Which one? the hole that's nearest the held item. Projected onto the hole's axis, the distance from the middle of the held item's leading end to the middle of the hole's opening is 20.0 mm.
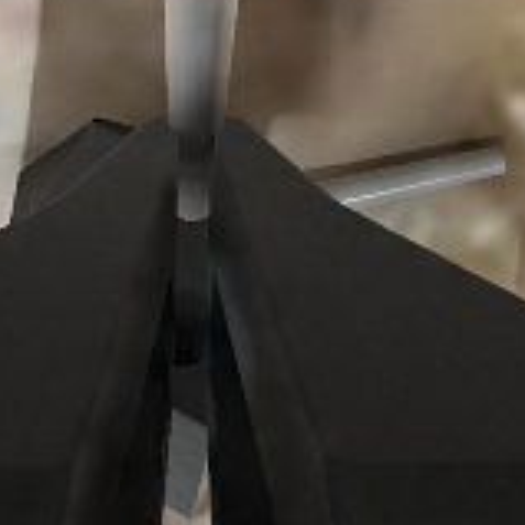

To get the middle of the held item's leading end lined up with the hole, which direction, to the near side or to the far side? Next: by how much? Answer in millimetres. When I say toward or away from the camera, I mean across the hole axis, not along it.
Near side, 3.9 mm
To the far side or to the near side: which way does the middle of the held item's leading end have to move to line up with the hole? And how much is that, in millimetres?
Near side, 3.9 mm
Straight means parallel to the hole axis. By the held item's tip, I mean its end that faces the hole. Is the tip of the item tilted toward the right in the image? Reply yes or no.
yes
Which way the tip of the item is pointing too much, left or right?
It points too much to the right.
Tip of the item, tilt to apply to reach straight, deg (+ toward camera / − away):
4°
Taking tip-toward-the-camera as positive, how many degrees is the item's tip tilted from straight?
-4 degrees
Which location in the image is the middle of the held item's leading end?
(193, 199)
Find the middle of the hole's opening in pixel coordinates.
(179, 326)
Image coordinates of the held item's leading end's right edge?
(215, 202)
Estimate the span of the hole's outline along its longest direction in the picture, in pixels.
79 px
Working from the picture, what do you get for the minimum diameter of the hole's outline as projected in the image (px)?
77 px
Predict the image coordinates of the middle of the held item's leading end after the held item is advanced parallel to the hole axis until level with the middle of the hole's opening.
(176, 289)
